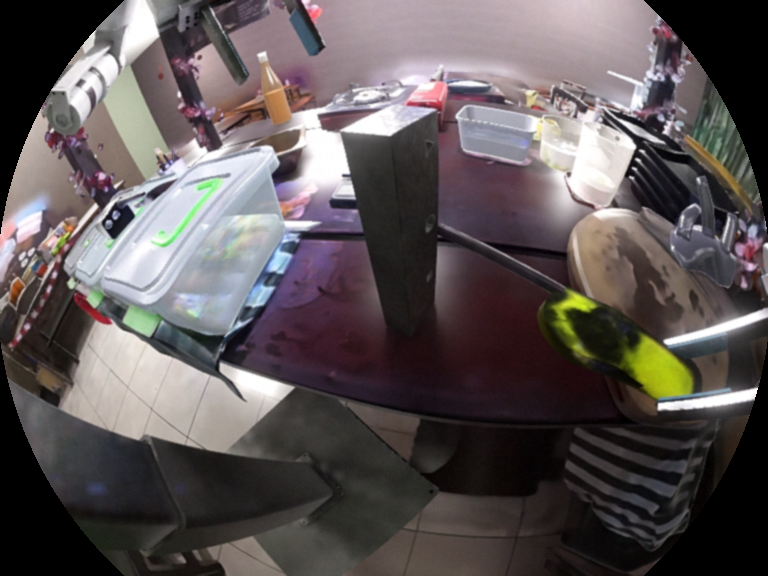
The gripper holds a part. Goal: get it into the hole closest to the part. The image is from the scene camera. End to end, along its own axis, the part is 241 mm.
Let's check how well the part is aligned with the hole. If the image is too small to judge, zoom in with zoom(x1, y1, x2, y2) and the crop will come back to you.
zoom(400, 180, 500, 280)
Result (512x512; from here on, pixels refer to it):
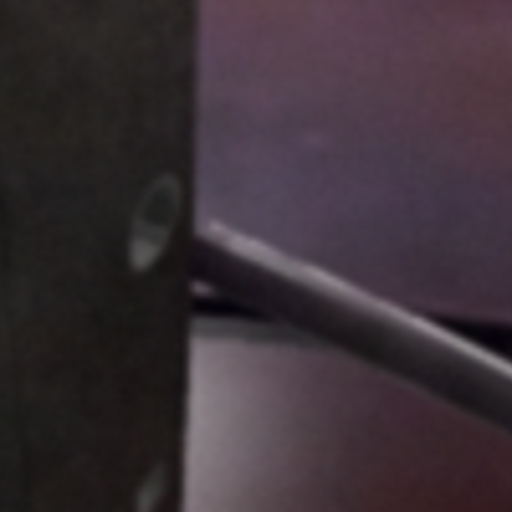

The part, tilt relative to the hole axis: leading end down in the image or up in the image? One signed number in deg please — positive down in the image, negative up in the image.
-4

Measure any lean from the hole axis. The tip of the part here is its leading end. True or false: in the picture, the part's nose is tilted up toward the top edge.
True

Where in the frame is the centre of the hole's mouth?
[154, 224]

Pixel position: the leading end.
[199, 251]

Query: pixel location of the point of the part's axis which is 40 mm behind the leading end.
[474, 377]

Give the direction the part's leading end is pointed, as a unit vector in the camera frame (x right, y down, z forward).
[-0.81, -0.45, 0.37]

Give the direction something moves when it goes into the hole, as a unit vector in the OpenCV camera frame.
[-0.82, -0.40, 0.42]

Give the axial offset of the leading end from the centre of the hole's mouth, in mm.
6.7 mm

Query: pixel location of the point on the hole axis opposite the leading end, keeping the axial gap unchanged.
[199, 240]

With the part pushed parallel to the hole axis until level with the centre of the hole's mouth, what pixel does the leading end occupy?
[154, 235]

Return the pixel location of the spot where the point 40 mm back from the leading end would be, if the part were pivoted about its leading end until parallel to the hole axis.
[481, 358]
